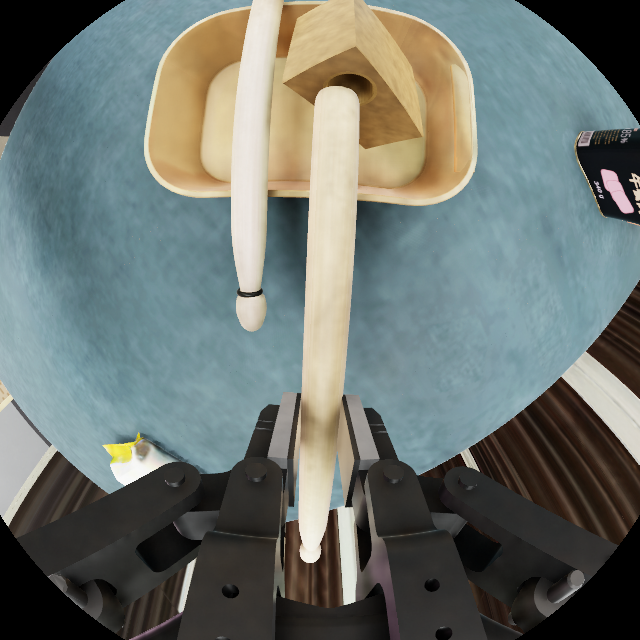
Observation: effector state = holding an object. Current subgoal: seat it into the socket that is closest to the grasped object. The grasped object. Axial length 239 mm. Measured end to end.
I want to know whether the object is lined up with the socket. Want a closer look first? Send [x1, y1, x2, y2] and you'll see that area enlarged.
[270, 40, 480, 250]
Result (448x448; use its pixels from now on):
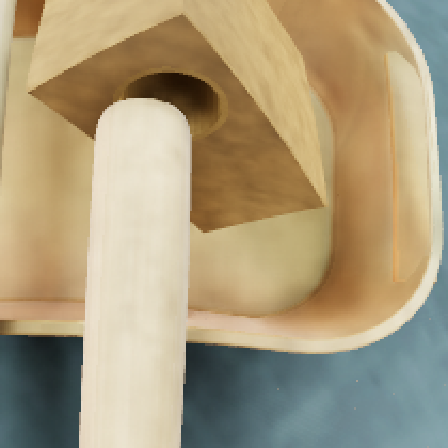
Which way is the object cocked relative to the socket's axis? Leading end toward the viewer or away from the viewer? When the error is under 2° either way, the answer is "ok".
toward
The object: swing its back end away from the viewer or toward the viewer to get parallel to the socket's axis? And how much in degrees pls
8° toward
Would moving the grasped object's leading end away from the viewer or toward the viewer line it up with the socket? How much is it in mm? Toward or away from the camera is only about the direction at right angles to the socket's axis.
1 mm away
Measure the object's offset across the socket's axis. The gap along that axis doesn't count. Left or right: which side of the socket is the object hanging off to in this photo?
left
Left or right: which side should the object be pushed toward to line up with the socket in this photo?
right
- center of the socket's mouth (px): (171, 106)
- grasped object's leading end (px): (144, 115)
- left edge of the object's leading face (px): (102, 114)
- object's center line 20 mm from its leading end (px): (139, 209)
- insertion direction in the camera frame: [0.05, -1.00, -0.08]
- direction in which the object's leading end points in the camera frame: [0.05, -0.97, -0.22]
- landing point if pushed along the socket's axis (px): (144, 103)
